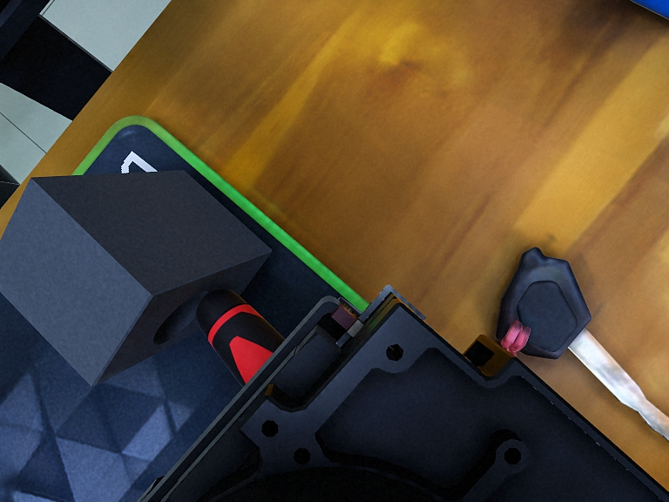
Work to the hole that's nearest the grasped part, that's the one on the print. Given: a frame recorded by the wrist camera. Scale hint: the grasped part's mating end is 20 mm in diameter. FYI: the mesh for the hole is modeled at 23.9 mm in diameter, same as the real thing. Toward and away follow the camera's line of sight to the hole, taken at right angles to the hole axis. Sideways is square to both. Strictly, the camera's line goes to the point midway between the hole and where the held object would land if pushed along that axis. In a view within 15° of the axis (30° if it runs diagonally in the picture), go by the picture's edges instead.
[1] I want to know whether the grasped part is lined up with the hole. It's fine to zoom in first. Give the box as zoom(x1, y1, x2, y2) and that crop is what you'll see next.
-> zoom(120, 230, 300, 410)
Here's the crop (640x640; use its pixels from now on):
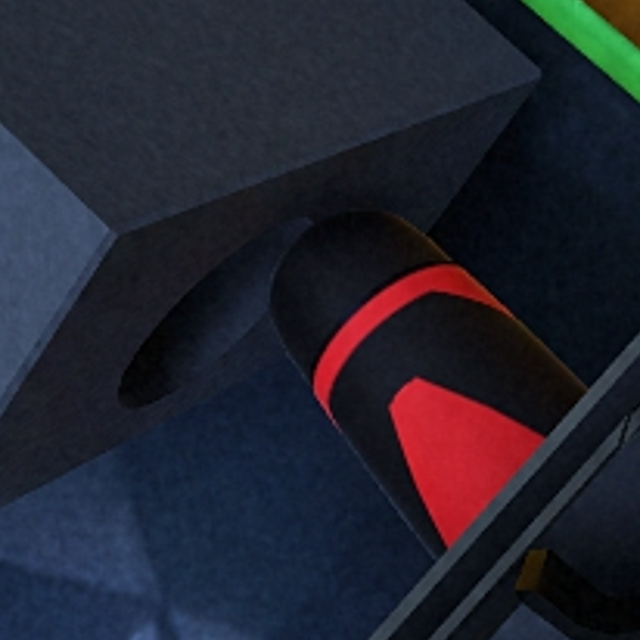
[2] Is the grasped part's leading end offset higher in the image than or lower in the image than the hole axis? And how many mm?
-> 10.7 mm higher
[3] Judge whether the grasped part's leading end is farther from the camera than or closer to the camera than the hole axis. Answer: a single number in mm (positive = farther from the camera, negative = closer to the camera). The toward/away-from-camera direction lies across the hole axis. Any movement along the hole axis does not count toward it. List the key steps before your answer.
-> Leading end at (315, 245), hole at (219, 313)
Gap along the axis ≈ 0.9 mm
Pushed straight in, it lands at (309, 239)
Its miss has a component of 11.0 px farther from the camera
Scale that way ≈ 2.83 px/mm
Offset = 11.0 / 2.83 = 3.9 mm
Final answer: 3.9
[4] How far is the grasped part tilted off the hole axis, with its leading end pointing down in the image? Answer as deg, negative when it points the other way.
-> -5
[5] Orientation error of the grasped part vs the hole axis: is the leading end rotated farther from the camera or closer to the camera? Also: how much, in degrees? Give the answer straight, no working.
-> 13° farther
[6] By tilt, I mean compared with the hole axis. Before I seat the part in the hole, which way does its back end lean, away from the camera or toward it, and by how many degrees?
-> Toward the camera, by 13 degrees.
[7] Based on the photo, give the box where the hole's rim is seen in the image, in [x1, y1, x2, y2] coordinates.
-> [117, 218, 313, 408]
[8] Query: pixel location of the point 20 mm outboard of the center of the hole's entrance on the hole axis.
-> (369, 459)
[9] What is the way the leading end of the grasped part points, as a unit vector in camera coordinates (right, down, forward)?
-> [-0.67, -0.63, 0.39]
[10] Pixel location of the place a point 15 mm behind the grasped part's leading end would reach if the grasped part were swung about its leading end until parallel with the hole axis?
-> (425, 350)
